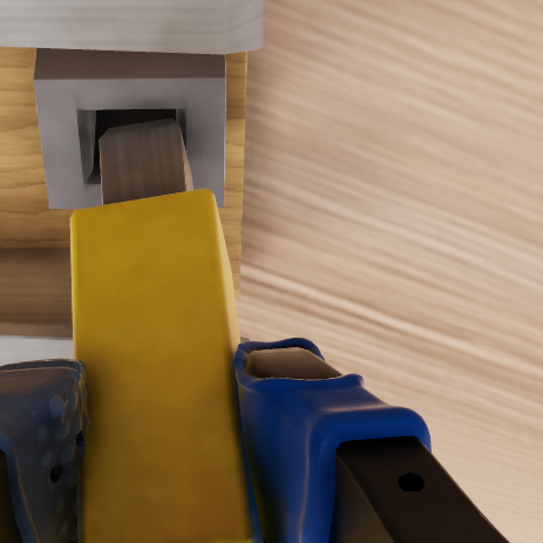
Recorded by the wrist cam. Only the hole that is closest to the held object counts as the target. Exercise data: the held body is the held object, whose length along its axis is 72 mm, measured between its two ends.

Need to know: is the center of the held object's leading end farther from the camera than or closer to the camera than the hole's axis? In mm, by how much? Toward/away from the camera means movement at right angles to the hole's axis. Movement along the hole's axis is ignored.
2 mm closer
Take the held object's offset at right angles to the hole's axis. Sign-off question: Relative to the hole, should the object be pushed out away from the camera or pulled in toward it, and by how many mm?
Out away from the camera, 2 mm
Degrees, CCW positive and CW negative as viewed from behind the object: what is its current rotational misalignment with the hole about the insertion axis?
9°
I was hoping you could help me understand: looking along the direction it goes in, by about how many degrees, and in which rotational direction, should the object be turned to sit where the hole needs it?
9° clockwise
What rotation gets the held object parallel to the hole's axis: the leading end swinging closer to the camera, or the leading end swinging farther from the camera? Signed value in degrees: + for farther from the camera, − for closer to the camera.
1
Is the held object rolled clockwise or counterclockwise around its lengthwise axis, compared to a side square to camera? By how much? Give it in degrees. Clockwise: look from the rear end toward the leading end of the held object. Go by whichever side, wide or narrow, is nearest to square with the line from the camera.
8 deg counterclockwise
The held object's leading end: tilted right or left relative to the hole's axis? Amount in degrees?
4 deg left
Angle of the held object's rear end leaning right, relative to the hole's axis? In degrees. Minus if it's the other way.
4
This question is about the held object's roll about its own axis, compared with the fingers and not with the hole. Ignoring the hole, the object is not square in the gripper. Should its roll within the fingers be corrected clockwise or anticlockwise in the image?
Clockwise
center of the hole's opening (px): [133, 147]
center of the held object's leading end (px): [145, 144]
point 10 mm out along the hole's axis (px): [131, 195]
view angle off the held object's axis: 46 deg
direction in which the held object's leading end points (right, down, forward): [-0.09, -0.75, 0.66]
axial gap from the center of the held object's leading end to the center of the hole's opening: 1 mm
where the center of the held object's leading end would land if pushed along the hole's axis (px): [145, 137]
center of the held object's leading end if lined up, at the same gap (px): [133, 153]
